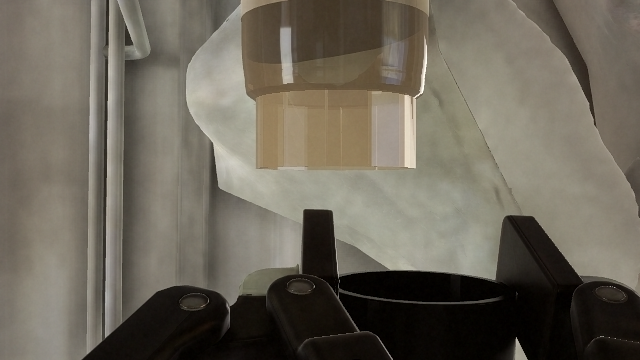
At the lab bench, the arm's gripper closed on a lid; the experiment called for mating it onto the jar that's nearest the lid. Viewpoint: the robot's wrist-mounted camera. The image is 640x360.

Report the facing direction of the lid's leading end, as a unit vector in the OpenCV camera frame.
[0.02, -1.00, -0.03]

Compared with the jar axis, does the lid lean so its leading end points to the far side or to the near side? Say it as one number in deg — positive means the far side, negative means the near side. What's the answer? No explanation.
-2

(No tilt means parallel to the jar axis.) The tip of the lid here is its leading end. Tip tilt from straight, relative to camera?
2° toward the camera.

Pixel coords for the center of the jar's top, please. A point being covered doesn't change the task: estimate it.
(334, 169)

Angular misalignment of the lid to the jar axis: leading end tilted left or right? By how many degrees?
1 degree right

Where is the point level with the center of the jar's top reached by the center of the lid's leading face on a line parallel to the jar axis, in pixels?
(420, 169)

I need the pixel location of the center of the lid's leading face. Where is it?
(418, 284)

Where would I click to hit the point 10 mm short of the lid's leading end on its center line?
(417, 327)

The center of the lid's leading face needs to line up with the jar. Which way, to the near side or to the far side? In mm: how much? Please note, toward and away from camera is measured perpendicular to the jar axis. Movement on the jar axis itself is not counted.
Hard to tell from this view: probably between 5.0 mm to the near side and 12.0 mm to the far side. I'd look again from closer, or from another side.

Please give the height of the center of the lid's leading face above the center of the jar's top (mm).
26.5
